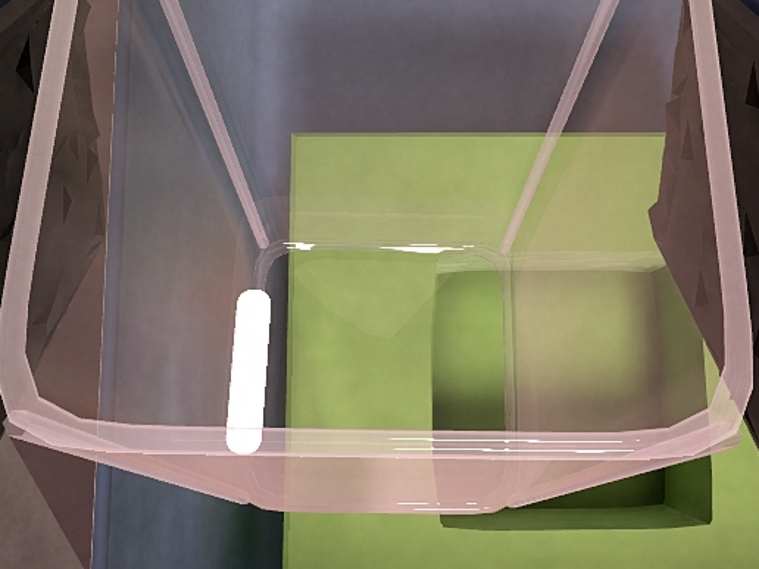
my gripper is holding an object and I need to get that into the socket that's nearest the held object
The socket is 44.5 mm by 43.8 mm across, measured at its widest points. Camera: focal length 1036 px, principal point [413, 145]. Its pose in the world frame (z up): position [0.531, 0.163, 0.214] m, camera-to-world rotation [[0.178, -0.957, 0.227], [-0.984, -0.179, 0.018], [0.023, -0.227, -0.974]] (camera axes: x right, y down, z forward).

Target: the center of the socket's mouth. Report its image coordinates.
[569, 386]
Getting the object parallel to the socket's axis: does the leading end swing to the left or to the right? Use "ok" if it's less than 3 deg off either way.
ok
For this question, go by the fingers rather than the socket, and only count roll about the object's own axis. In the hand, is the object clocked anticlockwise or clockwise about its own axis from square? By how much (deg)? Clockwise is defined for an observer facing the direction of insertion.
1 deg clockwise
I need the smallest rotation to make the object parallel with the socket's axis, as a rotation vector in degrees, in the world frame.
[1, -11, 0]
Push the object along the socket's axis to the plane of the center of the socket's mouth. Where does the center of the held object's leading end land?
[382, 371]
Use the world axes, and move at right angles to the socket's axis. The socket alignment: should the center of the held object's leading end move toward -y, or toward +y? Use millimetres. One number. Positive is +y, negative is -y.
-30
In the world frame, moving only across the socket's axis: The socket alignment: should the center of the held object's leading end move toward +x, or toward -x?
+x
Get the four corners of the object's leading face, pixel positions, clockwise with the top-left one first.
[255, 239], [512, 244], [521, 516], [234, 511]
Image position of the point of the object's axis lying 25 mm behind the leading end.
[382, 330]
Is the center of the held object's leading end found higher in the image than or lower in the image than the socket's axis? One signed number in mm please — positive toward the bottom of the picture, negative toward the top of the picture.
-2
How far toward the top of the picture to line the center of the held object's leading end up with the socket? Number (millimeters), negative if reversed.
-2
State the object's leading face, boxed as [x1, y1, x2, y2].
[234, 239, 521, 516]
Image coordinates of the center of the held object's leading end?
[381, 370]
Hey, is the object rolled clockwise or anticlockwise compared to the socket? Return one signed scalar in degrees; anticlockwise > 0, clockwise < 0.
-1
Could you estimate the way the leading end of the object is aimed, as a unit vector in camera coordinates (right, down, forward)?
[-0.03, 0.41, 0.91]
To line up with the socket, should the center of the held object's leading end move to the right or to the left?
Right
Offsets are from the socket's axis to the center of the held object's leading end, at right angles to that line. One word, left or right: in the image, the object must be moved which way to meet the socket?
right
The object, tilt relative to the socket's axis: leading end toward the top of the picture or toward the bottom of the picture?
Down
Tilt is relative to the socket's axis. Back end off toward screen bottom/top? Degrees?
Toward screen top, 11°
